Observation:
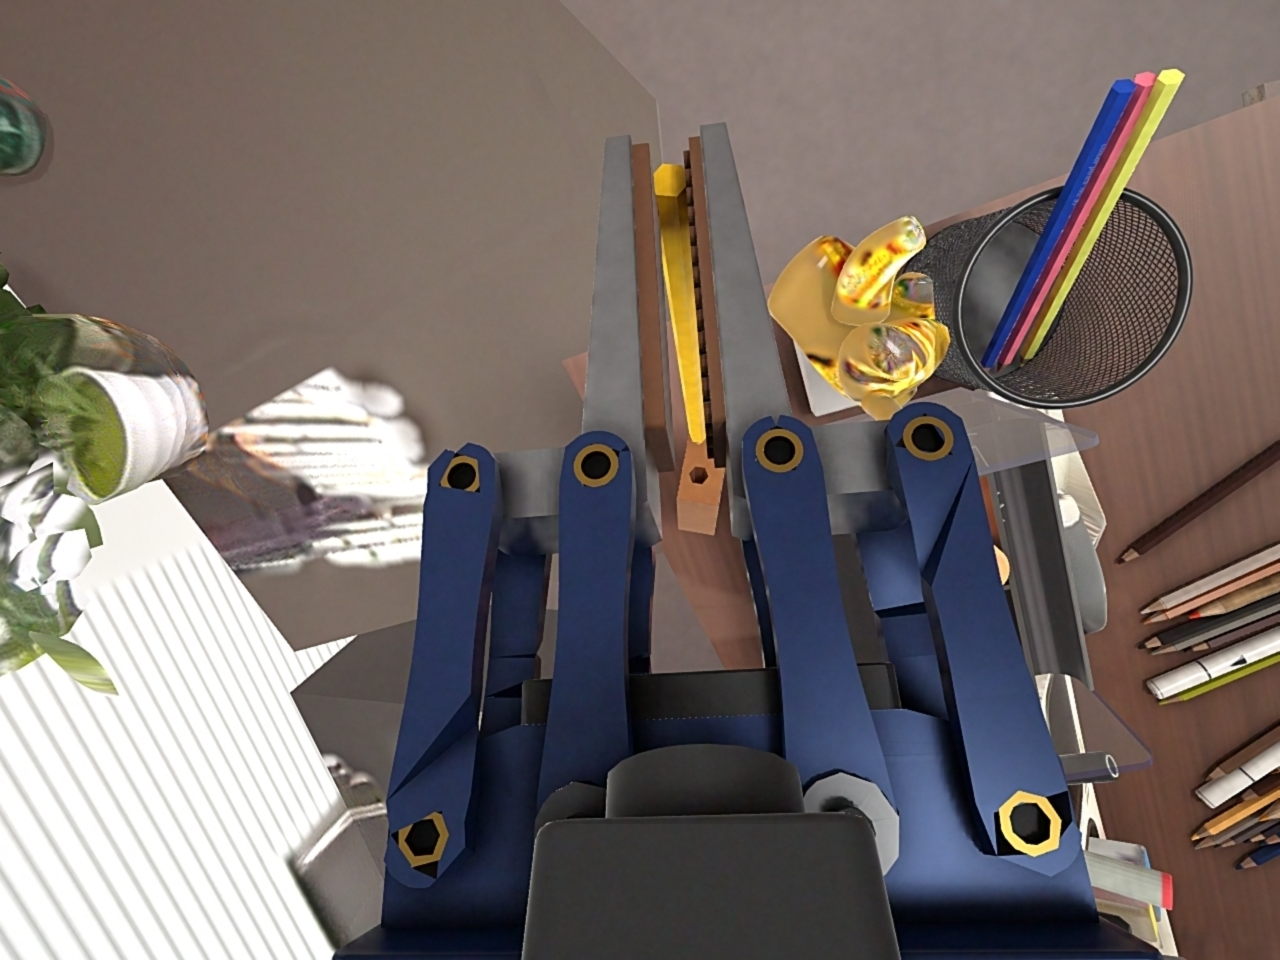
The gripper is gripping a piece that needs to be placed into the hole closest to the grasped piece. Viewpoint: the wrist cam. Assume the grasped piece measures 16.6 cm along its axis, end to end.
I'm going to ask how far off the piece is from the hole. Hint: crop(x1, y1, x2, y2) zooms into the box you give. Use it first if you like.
crop(660, 410, 770, 520)
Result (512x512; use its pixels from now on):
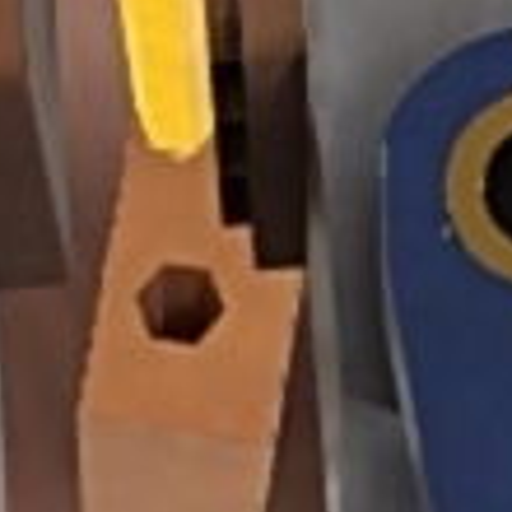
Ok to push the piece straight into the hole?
Not yet. Tilt the piece's tail end 3° right and 6° away from the camera, pivoting on its leading end. Shift the piece 3.3 mm towards the camera. Then push it straight in.
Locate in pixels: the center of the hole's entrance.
[180, 303]
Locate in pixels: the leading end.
[183, 153]
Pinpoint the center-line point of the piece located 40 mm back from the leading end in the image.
[167, 8]
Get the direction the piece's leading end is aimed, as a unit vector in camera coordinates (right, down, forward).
[0.12, 0.23, 0.97]
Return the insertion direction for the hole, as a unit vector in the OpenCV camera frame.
[0.07, 0.33, 0.94]
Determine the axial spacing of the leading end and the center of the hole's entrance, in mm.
31.1 mm
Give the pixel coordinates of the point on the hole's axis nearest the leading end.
[185, 187]
